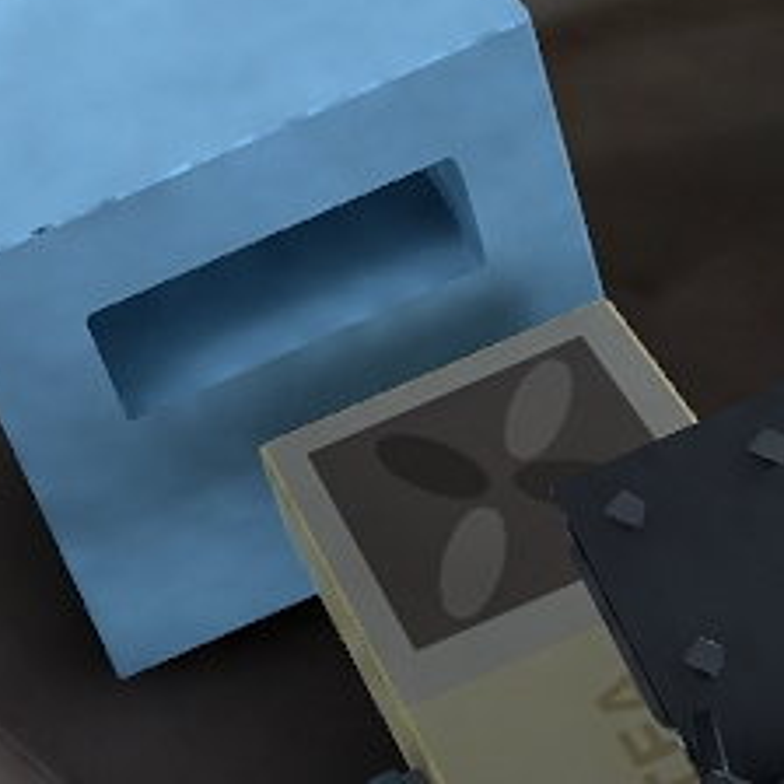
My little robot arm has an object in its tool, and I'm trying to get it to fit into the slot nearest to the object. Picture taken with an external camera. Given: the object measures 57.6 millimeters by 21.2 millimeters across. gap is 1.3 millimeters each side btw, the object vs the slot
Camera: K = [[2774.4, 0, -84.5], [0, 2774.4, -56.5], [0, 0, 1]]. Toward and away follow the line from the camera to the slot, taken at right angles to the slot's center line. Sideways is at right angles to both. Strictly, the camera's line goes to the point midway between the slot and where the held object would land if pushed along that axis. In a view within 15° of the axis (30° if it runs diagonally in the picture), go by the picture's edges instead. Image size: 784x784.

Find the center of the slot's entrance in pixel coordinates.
(289, 290)

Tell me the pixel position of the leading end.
(444, 414)

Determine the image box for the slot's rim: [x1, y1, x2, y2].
[83, 153, 489, 422]

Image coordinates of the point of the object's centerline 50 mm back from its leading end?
(593, 654)

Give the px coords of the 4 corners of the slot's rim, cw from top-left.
(83, 316), (456, 153), (489, 264), (128, 422)

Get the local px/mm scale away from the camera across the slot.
4.8

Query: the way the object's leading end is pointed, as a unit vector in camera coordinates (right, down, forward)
[-0.25, -0.52, 0.82]

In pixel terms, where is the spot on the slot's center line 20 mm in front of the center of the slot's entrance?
(337, 376)

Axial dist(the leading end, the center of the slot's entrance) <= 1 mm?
No

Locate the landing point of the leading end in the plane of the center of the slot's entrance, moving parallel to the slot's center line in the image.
(411, 359)

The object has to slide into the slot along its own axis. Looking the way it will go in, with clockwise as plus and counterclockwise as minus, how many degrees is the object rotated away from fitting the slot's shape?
+2°

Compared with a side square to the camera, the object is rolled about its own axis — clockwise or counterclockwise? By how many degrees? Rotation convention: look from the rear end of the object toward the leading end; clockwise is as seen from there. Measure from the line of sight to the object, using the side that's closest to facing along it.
Clockwise, 11°

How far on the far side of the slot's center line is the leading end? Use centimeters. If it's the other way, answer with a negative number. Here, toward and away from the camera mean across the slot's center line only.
2.6
